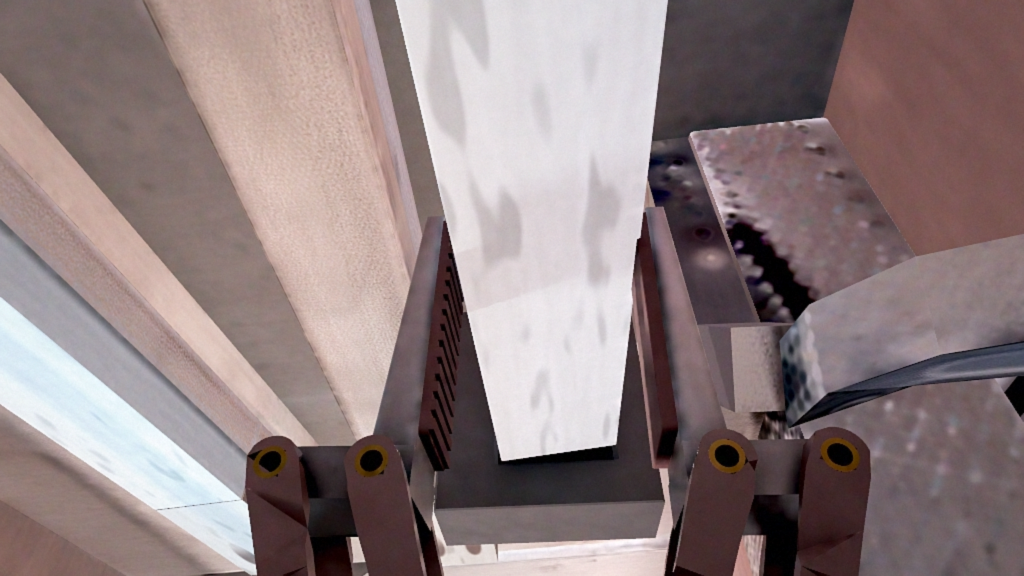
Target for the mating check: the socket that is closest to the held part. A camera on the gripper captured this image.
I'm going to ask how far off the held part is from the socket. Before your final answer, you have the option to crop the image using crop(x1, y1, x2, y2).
crop(350, 0, 920, 570)
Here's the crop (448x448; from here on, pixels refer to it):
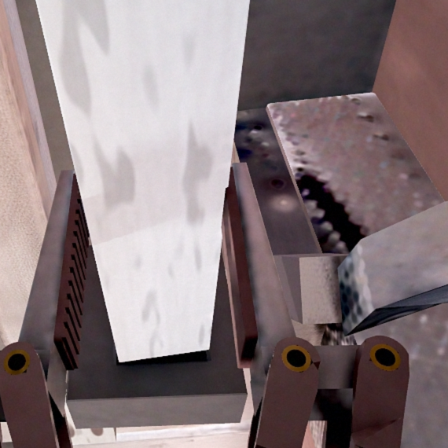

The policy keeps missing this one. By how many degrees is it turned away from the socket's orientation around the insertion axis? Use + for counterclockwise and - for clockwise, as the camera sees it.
6°

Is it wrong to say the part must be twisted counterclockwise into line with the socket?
Yes

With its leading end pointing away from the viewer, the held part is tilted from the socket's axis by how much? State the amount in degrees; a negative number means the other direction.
+4

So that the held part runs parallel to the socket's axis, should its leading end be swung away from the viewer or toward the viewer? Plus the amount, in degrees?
4° toward

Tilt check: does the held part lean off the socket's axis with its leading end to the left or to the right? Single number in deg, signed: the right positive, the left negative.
+1

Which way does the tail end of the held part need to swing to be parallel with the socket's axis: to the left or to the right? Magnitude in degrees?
1° right

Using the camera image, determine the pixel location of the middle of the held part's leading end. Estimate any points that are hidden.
(161, 337)

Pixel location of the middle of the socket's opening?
(160, 340)

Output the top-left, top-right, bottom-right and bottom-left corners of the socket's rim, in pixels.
(113, 322), (205, 318), (211, 360), (113, 365)

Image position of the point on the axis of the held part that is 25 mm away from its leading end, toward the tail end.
(159, 312)

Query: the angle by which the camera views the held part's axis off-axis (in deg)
26

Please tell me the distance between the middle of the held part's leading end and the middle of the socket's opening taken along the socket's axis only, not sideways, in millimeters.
4

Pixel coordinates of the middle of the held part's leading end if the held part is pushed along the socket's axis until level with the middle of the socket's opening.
(161, 341)
